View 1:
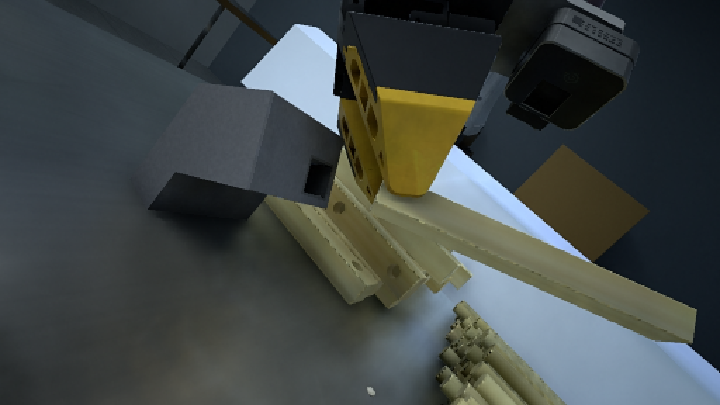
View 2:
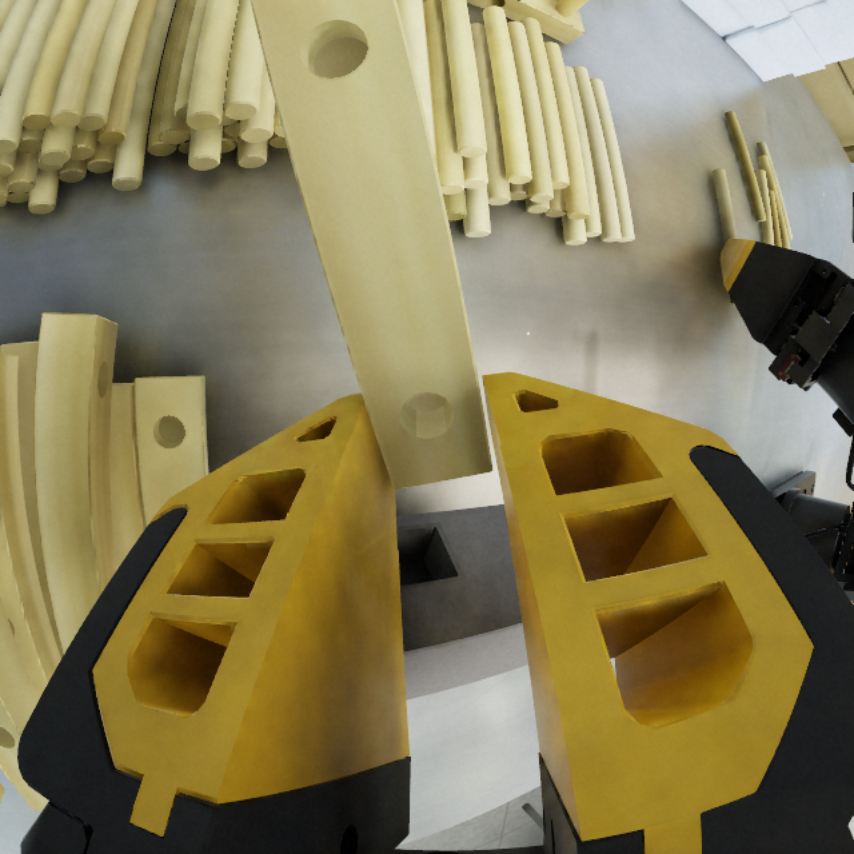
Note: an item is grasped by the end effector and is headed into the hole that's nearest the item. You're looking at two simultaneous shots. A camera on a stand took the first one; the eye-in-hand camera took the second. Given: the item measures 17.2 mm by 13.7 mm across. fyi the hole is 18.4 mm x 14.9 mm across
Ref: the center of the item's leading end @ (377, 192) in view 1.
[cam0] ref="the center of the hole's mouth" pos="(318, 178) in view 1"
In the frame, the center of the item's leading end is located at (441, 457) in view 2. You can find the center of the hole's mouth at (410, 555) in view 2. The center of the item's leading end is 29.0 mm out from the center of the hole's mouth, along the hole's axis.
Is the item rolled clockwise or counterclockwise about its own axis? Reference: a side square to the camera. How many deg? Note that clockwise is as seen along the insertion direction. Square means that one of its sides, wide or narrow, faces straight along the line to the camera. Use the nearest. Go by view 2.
clockwise, 5°
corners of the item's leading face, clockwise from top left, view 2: (396, 444), (482, 428), (493, 473), (394, 491)
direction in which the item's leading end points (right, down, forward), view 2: [0.21, 0.81, 0.54]
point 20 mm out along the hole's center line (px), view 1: (358, 187)
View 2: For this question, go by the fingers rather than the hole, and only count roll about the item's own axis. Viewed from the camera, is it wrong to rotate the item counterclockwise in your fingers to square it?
Yes
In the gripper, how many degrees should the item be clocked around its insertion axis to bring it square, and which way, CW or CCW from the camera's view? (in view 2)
4° CW
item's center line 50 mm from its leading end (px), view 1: (488, 242)
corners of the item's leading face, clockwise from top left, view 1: (387, 171), (374, 201), (368, 212), (380, 185)
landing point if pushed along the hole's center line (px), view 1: (318, 180)
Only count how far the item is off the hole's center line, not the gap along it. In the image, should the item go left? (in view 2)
No
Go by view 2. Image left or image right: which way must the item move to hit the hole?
Image right
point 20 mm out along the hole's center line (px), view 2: (432, 494)
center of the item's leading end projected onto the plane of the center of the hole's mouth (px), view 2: (407, 553)
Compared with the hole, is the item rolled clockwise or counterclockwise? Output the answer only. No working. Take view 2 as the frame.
clockwise
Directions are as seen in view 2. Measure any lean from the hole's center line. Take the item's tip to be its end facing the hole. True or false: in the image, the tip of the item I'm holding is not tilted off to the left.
True
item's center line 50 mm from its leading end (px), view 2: (369, 168)
